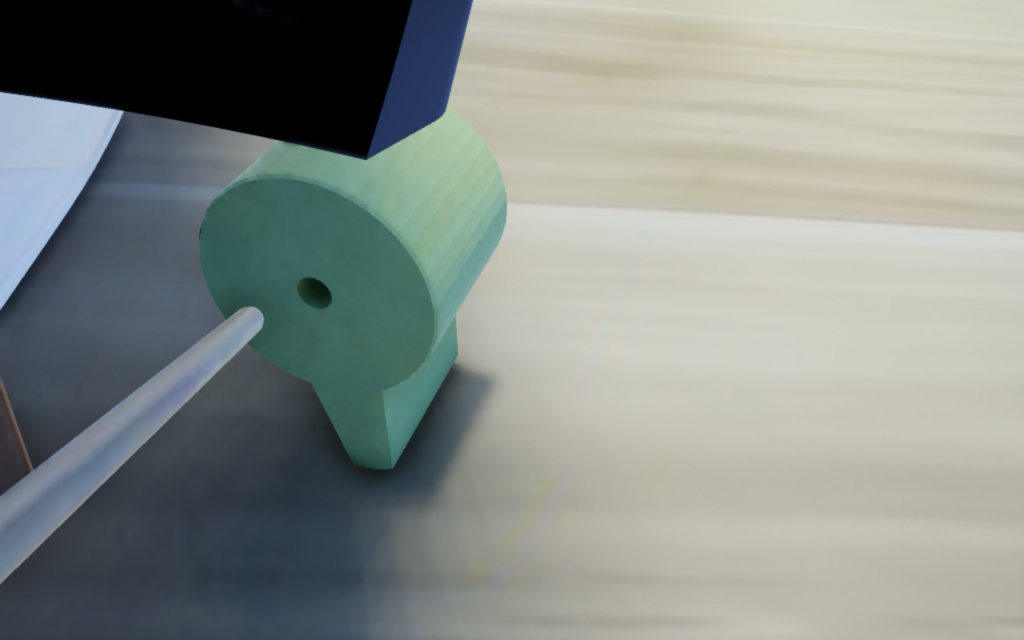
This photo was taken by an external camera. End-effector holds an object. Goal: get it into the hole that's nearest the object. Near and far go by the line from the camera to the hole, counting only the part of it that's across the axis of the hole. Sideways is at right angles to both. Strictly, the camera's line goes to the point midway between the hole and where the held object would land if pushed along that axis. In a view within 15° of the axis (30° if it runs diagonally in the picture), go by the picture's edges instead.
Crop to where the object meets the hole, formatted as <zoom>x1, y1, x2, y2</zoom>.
<zoom>60, 130, 450, 520</zoom>
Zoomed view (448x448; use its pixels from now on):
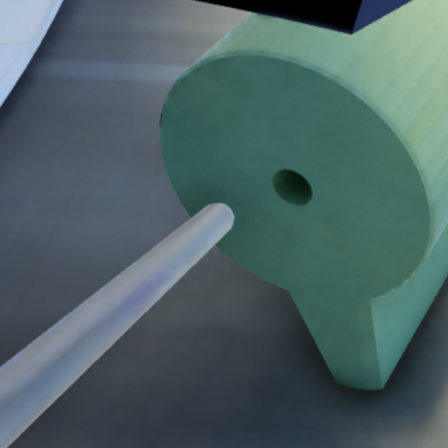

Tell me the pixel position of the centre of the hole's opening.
x=292, y=187

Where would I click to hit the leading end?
x=224, y=212

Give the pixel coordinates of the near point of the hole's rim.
x=302, y=176

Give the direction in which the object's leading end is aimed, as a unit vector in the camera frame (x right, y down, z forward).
[0.27, -0.45, 0.85]

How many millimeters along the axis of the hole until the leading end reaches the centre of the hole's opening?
18.0 mm

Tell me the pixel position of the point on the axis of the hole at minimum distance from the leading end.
x=227, y=266

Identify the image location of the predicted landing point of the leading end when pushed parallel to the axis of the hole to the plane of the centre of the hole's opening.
x=292, y=135

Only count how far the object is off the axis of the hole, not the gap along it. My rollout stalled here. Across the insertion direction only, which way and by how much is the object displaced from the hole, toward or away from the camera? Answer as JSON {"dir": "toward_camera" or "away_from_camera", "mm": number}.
{"dir": "toward_camera", "mm": 8.0}

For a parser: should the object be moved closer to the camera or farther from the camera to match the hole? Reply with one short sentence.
It should be moved farther from the camera.

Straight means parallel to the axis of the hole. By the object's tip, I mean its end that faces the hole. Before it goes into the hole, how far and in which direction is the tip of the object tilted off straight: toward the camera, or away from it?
9.2° away from the camera

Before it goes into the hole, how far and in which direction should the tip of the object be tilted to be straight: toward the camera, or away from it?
9.2° toward the camera

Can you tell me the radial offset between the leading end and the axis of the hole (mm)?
9.3 mm
